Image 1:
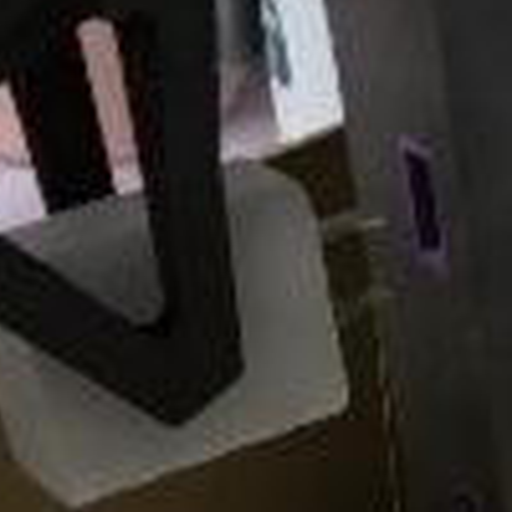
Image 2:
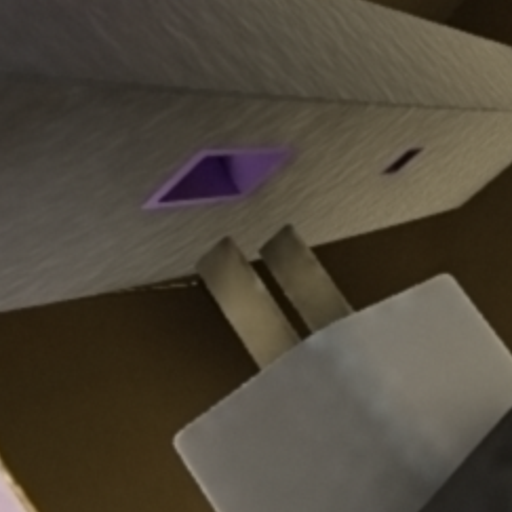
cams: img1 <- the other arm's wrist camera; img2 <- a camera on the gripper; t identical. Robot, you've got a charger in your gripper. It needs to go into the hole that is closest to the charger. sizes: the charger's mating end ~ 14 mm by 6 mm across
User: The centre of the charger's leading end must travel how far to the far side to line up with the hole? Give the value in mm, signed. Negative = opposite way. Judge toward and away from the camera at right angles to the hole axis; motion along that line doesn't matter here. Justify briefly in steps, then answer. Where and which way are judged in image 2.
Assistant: Image 2: leading end at (244, 242), hole at (225, 176)
Image 1: leading end at (383, 254), hole at (424, 209)
Let g be the gap along the axis, d the offset away from image 2's camera, and s the offset to the right in image 2
s ≈ -2.3 mm
In image 2 it looks 7.8 mm out along the axis: 0.95 g + 0.31 d = 7.8
In image 1 it looks 4.3 mm across the axis (down is positive): 0.6 d + 0.8 s = 4.3
Solving: g = 4.9 mm, d = 10.2 mm
So: -10.2

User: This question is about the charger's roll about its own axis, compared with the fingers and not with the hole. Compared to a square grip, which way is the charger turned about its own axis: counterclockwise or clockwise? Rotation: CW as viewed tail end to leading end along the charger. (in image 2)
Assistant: Counterclockwise

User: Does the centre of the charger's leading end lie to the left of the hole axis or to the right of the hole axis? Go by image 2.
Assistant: Left

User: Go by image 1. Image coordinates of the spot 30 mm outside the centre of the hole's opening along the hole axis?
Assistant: (253, 267)

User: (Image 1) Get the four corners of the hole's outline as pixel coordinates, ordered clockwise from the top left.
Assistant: (403, 147), (429, 161), (445, 269), (420, 254)

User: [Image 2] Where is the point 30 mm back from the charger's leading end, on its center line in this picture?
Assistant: (389, 452)

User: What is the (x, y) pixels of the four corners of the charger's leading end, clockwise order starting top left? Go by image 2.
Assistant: (192, 264), (224, 235), (292, 221), (261, 249)

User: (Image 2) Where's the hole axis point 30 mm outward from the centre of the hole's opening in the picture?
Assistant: (382, 407)

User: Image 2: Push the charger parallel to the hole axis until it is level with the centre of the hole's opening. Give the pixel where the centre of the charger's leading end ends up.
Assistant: (222, 209)

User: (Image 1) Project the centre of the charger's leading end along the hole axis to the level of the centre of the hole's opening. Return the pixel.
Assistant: (410, 245)

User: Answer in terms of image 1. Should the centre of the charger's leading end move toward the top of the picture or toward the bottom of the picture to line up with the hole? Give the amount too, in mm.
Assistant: Up, 4.2 mm

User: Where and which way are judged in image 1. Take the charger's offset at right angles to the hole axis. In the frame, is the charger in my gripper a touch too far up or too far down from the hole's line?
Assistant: down
